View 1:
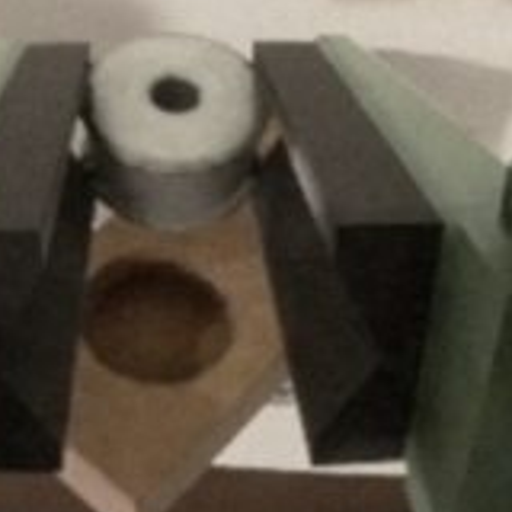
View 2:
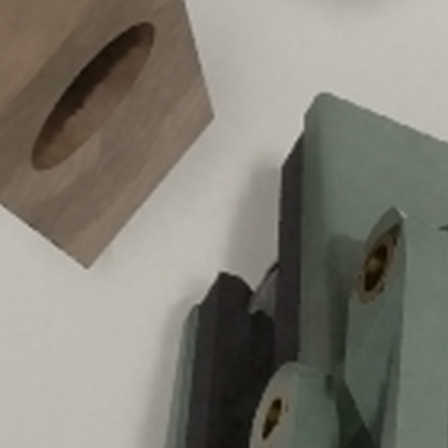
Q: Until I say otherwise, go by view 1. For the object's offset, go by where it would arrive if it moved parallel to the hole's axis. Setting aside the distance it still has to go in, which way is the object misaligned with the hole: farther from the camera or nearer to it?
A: Farther
